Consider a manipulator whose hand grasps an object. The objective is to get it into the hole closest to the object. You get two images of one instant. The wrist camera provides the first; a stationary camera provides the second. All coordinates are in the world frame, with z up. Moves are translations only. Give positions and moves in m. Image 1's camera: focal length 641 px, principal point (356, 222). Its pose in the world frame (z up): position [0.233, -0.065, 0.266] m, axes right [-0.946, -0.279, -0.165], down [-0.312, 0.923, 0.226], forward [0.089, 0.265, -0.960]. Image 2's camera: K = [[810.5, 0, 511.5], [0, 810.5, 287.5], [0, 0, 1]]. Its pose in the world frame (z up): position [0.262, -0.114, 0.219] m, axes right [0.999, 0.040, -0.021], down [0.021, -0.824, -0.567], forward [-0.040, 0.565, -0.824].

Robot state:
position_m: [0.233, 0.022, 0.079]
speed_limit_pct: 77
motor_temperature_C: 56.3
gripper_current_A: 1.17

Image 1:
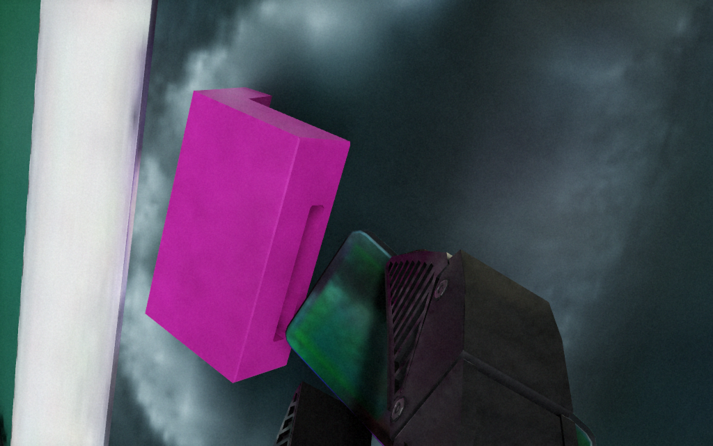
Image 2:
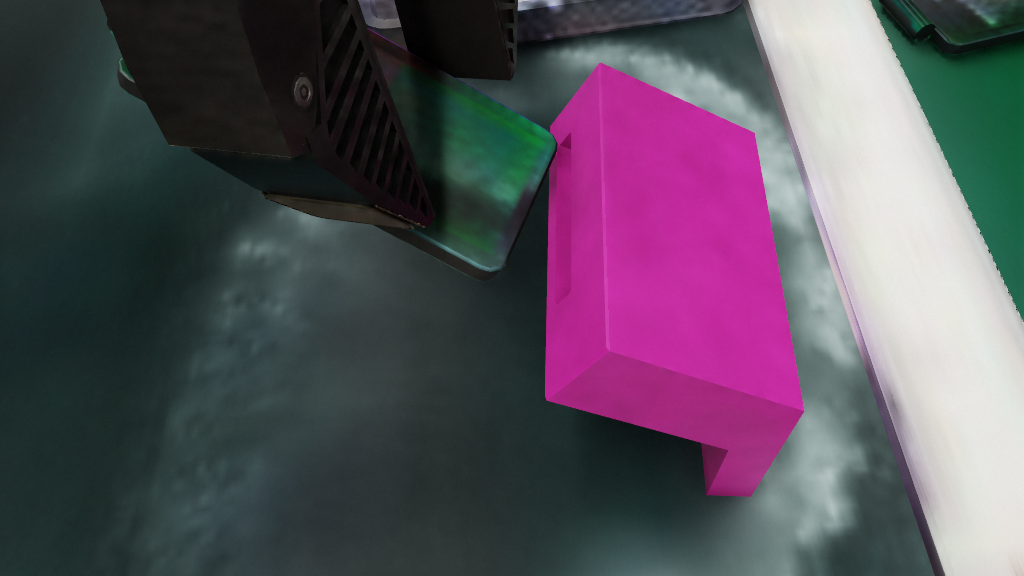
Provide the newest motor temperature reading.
56.3 C
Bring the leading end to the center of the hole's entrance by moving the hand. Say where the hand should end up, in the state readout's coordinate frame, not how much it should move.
[0.241, 0.024, 0.075]
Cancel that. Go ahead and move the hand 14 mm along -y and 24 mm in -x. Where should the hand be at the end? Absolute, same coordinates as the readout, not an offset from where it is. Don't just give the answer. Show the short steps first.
Now at [0.233, 0.022, 0.079]
Move by [-0.024, -0.014, 0.000]
x: 0.233 - 0.024 = 0.209
y: 0.022 - 0.014 = 0.008
z: 0.079 + 0.000 = 0.079
So: [0.209, 0.008, 0.079]
